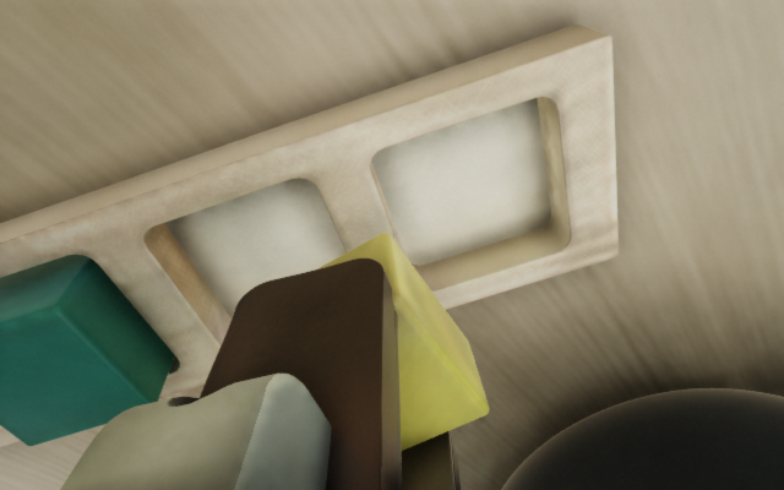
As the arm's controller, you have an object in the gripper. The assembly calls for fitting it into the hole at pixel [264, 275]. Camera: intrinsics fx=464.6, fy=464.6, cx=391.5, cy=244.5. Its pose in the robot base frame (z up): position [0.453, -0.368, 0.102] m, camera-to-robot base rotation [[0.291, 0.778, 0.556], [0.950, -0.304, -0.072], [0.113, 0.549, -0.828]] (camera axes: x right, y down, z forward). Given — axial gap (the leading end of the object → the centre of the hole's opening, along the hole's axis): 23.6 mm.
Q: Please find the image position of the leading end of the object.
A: (356, 328)
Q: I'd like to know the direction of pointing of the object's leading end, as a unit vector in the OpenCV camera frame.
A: [-0.09, -0.57, 0.82]
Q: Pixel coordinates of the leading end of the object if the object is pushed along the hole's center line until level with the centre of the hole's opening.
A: (351, 256)
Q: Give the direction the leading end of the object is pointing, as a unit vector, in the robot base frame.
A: [-0.01, 0.02, -1.00]
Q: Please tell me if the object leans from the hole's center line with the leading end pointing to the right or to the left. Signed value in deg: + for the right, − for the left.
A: +1
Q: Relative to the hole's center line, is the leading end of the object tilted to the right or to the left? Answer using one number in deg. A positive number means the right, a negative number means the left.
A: +1
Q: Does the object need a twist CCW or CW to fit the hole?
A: It needs a 14° twist CW.
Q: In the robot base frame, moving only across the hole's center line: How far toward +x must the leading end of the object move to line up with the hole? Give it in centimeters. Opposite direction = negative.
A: -0.2
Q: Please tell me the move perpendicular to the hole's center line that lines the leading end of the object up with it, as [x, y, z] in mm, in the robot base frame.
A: [-2.2, -20.3, 0.0]
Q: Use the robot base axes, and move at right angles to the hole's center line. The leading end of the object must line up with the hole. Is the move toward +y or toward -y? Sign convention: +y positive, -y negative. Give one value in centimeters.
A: -2.0
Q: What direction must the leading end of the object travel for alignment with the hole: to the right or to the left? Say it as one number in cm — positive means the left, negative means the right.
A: +1.9
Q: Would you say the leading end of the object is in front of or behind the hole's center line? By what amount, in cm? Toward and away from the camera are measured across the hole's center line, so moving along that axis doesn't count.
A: In front, 0.7 cm
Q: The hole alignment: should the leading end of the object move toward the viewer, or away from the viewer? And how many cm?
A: Away, 0.7 cm
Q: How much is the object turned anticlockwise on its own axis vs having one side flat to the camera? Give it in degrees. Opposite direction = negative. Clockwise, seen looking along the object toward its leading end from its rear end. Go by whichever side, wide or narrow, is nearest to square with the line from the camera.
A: +31
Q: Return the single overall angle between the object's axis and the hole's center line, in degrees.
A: 2°
